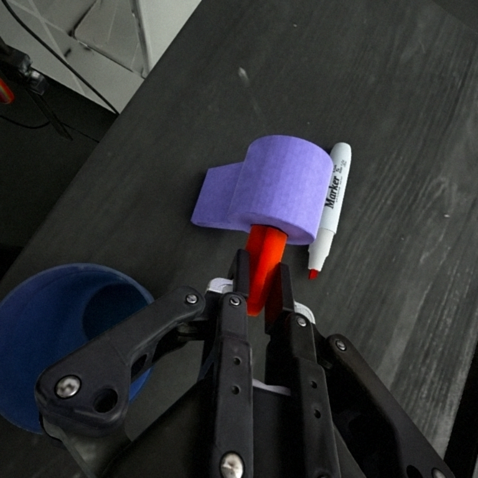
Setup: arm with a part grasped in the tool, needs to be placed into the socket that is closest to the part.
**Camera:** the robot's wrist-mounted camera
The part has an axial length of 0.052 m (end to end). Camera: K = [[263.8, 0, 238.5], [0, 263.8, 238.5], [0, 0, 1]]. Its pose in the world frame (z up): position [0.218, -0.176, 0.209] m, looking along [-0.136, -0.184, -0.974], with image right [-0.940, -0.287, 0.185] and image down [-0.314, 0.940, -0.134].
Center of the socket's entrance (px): [269, 230]
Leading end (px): [269, 230]
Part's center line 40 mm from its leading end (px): [251, 294]
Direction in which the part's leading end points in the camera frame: [0.29, -0.93, 0.22]
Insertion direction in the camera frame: [0.29, -0.94, 0.18]
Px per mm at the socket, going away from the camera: 0.4

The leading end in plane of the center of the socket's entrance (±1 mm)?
Yes
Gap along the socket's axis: 1 mm
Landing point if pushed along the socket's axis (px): [270, 229]

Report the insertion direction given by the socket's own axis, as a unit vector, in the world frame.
[0.00, -1.00, 0.00]

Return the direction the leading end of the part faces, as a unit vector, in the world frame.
[-0.01, -1.00, -0.03]

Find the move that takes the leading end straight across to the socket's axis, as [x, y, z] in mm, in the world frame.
[-0.2, 0.0, -1.8]

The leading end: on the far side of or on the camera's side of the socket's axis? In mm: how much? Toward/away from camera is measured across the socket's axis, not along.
Unclear from this view: somewhere between 10 mm to the camera's side and 1 mm to the far side. I'd look again from closer, or from another side.

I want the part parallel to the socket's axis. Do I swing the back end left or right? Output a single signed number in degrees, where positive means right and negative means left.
0

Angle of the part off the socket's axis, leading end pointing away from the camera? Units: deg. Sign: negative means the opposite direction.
2

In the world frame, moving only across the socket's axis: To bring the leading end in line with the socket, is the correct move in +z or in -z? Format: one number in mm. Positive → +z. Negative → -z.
-2
